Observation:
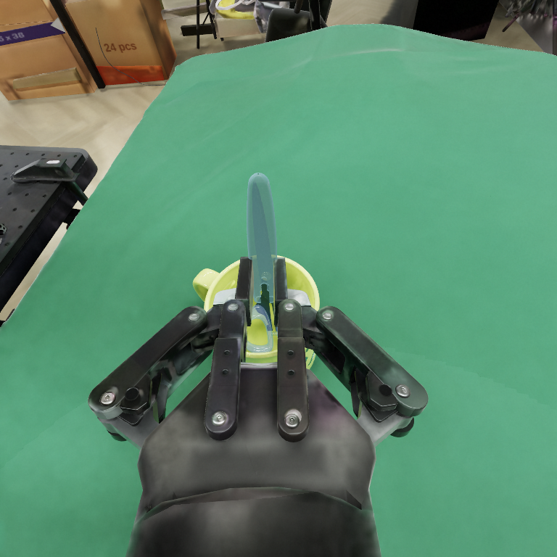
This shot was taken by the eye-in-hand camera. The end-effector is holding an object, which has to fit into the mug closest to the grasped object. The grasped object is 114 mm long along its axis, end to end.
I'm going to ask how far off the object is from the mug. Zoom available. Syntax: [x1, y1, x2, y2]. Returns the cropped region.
[160, 180, 360, 380]
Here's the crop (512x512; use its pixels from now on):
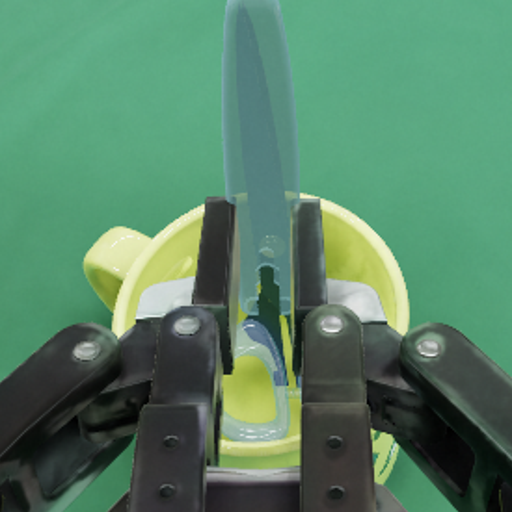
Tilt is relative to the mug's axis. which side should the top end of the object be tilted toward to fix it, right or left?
left
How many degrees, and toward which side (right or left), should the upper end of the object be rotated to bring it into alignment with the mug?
6° to the left
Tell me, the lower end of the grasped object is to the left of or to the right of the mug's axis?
Right
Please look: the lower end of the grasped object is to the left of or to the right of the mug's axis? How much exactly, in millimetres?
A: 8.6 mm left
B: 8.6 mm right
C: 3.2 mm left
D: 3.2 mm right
D
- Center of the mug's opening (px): [258, 308]
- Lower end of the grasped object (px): [269, 306]
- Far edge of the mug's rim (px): [228, 201]
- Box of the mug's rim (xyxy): [121, 198, 397, 442]
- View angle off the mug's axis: 29°
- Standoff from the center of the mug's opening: 1.7 mm
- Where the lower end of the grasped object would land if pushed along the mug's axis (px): [269, 308]
